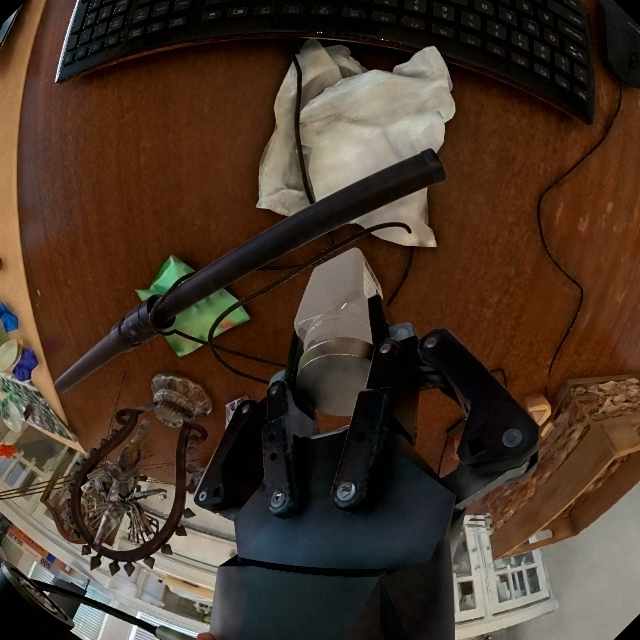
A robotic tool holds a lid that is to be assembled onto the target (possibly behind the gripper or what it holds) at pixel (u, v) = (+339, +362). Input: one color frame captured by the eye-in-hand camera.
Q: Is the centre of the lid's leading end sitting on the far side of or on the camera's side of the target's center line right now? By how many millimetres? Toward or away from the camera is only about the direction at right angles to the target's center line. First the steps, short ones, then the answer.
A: Leading end at (344,372), target at (339,362)
Gap along the axis ≈ 3.9 mm
Pushed straight on, it lands at (344,367)
Its miss has a component of 4.5 px away from the camera
Scale that way ≈ 1.59 px/mm
Offset = 4.5 / 1.59 = 2.8 mm
=> far side, 2.8 mm
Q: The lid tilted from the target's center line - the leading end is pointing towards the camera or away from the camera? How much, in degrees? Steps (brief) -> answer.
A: Leading end at (344,372)
10 mm back along its center line: (343,388)
If it were straight, that would be at (343,386)
The difference has a component of 1.7 px away from the camera
At about 1.59 px/mm, that's 1.7 / 1.59 = 1.1 mm
Its back end leans asin(1.1 / 10) = 6° that way, so its leading end points towards the camera
=> towards, 6°
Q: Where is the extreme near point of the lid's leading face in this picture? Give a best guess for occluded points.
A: (346,336)
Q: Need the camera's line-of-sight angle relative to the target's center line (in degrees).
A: 38°
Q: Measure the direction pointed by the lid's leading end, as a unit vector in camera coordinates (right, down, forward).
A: [0.11, -0.59, 0.80]
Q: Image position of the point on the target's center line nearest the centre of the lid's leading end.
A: (339,367)
